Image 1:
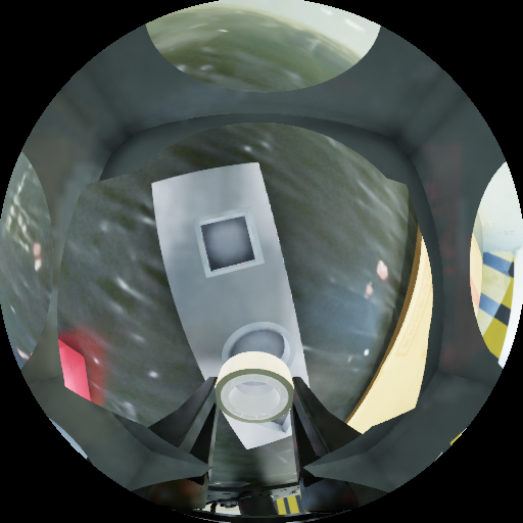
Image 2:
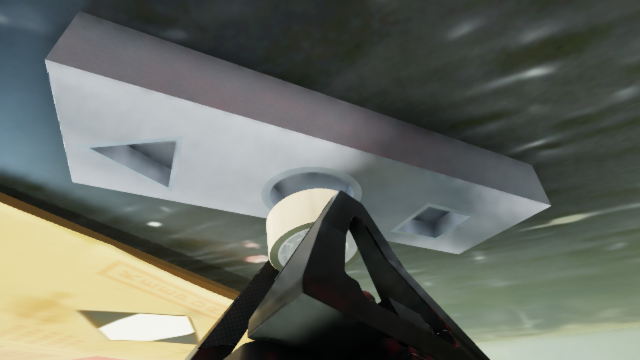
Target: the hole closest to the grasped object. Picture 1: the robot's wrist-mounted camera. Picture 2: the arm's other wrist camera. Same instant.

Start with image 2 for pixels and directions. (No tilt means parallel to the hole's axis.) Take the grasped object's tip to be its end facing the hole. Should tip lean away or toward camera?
toward
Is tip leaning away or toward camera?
away
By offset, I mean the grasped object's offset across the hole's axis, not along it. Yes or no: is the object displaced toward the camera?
Yes
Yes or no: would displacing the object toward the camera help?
No
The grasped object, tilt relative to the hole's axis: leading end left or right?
Left
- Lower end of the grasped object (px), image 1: x=255, y=380
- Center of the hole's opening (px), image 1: x=260, y=356
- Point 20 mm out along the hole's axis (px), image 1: x=268, y=372
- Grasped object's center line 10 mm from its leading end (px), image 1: x=254, y=391
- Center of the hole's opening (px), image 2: x=311, y=197
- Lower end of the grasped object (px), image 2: x=312, y=220
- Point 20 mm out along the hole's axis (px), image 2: x=312, y=232
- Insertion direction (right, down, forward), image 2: [-0.03, -0.82, 0.58]
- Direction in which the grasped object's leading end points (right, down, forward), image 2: [-0.17, -0.69, 0.70]
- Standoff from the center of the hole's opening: 18.8 mm
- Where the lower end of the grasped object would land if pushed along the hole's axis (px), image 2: x=311, y=186
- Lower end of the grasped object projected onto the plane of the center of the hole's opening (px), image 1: x=249, y=365
